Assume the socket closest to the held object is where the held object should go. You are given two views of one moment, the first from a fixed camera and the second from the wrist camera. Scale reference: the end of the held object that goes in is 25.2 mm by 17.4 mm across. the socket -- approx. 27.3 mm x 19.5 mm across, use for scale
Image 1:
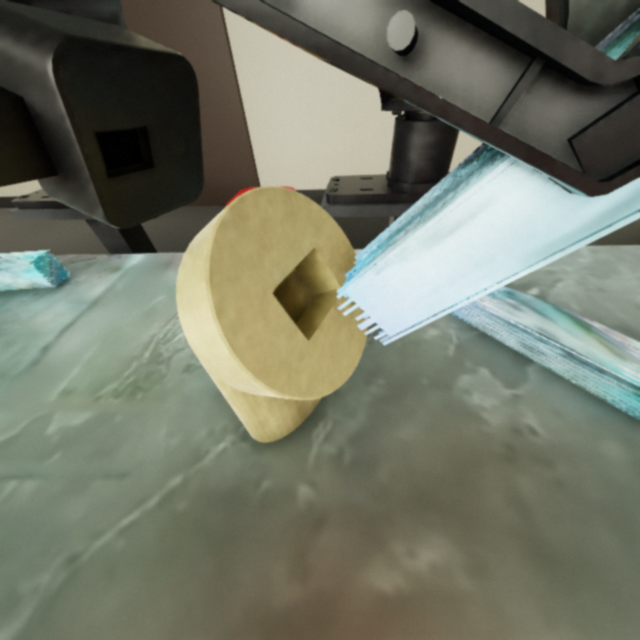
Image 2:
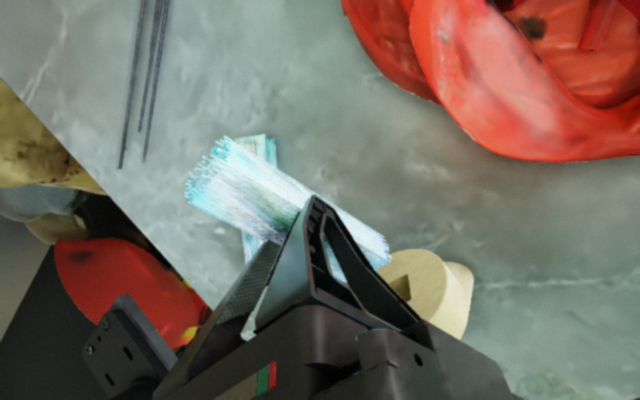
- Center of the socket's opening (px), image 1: (312, 291)
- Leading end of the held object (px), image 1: (366, 296)
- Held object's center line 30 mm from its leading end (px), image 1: (478, 217)
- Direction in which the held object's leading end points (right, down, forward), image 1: [-0.59, 0.45, 0.67]
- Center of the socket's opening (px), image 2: (387, 296)
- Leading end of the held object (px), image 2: (371, 263)
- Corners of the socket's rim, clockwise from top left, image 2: (365, 294), (407, 273), (411, 299), (365, 320)
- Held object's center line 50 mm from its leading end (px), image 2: (298, 221)
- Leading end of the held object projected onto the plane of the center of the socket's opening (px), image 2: (392, 288)
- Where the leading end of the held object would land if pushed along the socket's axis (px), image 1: (314, 308)

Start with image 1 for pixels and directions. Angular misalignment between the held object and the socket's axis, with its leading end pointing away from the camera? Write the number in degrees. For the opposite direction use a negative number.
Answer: 0.1

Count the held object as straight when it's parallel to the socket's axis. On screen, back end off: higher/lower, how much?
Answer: Higher, 19.5°

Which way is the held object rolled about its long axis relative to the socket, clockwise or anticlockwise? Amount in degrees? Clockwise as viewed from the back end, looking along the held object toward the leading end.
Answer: Clockwise, 0.5°

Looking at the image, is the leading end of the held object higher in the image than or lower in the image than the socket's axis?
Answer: Lower

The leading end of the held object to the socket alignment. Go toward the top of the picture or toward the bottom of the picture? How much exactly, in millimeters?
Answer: Up, 5.6 mm

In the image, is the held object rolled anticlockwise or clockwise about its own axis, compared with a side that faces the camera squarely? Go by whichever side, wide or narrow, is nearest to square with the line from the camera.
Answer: Anticlockwise

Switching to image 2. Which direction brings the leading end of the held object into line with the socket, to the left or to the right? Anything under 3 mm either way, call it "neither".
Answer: Left
